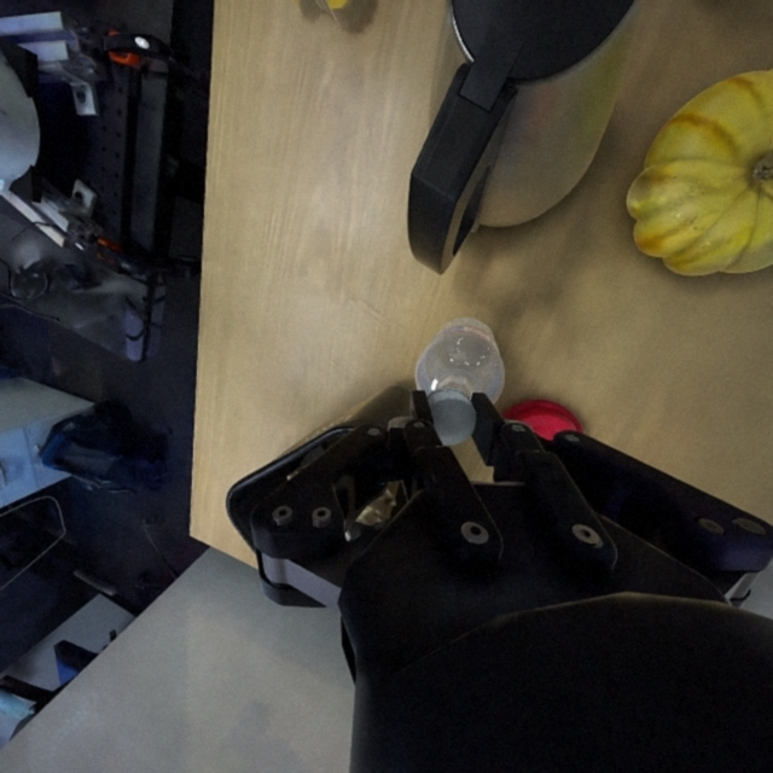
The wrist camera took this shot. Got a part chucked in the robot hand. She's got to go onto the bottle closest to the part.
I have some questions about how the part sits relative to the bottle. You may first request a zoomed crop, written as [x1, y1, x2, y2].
[370, 350, 500, 480]
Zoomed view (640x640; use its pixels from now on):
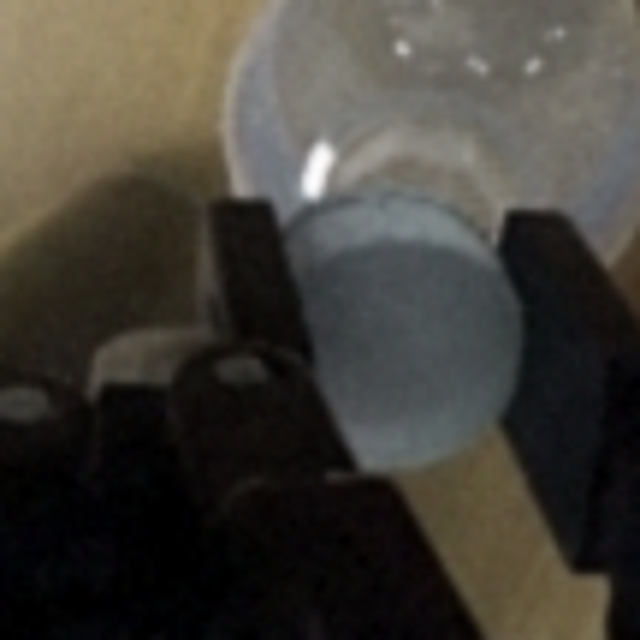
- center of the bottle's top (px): [414, 234]
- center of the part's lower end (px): [375, 305]
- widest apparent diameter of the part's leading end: 265 px
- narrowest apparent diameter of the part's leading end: 234 px
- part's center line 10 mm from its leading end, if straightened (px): [366, 340]
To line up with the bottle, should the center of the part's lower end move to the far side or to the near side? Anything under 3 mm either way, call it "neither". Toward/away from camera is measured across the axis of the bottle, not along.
neither
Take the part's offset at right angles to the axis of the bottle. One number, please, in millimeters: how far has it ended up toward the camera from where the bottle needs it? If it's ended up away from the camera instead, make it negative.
-2.0 mm
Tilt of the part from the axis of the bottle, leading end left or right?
left
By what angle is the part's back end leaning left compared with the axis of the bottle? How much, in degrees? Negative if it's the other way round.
-15.1
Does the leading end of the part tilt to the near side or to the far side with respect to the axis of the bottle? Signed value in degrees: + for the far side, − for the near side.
-1.9
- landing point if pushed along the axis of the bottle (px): [390, 244]
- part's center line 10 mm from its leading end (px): [390, 348]
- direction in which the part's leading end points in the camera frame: [0.01, -0.37, 0.93]
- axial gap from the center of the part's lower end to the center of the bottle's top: 20.4 mm
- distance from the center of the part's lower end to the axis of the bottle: 3.3 mm
